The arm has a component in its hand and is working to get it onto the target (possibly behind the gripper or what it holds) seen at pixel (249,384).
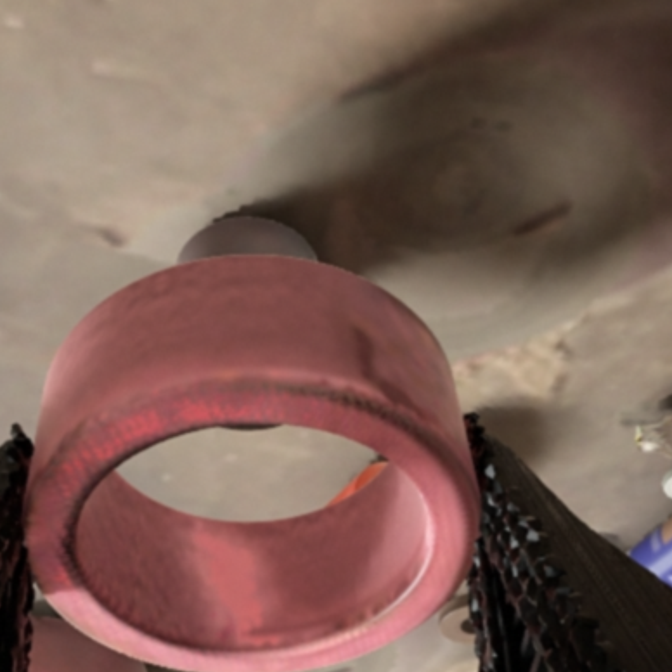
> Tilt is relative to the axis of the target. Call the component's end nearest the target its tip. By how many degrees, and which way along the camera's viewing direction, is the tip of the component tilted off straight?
6.3° away from the camera
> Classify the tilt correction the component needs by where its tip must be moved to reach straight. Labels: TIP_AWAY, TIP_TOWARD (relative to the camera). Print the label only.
TIP_TOWARD
